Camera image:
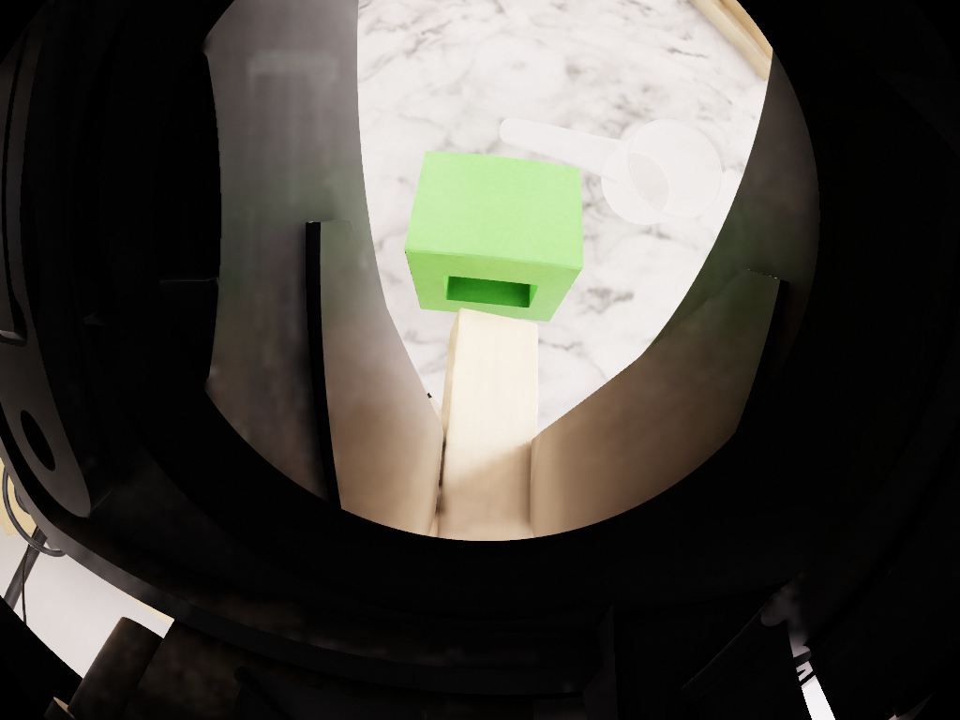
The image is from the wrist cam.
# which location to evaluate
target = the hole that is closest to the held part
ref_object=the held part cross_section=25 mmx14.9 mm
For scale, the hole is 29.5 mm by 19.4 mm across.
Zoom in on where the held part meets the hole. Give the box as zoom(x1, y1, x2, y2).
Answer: zoom(280, 150, 680, 550)
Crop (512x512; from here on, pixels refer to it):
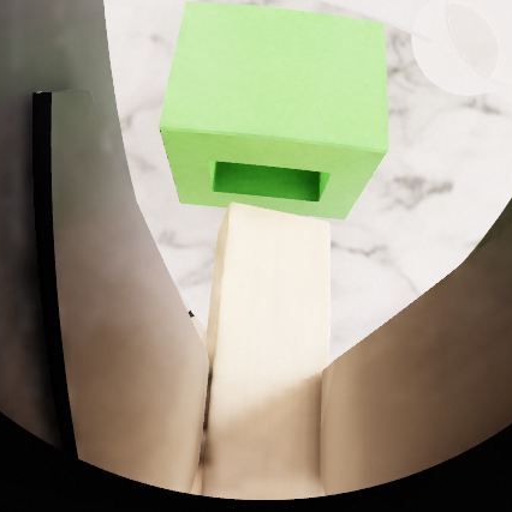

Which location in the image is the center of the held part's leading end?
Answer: (272, 225)

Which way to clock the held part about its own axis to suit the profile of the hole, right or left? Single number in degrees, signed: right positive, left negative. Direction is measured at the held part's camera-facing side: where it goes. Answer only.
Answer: -12

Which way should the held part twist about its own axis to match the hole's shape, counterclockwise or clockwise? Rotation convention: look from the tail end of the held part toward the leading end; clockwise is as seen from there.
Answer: Counterclockwise

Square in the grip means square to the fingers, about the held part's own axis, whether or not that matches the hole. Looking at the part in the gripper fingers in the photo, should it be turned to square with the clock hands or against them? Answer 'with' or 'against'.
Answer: against

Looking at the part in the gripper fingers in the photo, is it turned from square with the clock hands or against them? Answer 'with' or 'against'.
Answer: with

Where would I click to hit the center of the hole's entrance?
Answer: (267, 182)

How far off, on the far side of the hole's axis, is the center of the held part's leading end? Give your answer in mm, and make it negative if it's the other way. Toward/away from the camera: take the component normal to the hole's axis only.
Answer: 0.1

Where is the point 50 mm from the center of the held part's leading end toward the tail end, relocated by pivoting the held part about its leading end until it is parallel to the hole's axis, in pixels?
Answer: (254, 431)

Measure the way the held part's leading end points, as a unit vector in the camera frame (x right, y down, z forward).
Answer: [0.06, -0.89, 0.45]

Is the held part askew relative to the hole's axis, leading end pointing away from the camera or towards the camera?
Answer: Away

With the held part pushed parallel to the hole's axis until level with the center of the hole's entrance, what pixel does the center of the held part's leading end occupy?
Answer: (276, 183)

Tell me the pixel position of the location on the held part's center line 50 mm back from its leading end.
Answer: (260, 430)

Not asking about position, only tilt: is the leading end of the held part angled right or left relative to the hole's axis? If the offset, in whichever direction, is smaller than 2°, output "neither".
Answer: neither

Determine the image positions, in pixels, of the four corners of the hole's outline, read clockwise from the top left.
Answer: (208, 160), (331, 173), (318, 202), (211, 191)

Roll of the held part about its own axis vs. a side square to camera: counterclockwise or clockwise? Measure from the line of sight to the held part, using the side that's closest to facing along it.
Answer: Clockwise

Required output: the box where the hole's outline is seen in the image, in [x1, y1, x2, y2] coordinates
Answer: [208, 160, 331, 202]
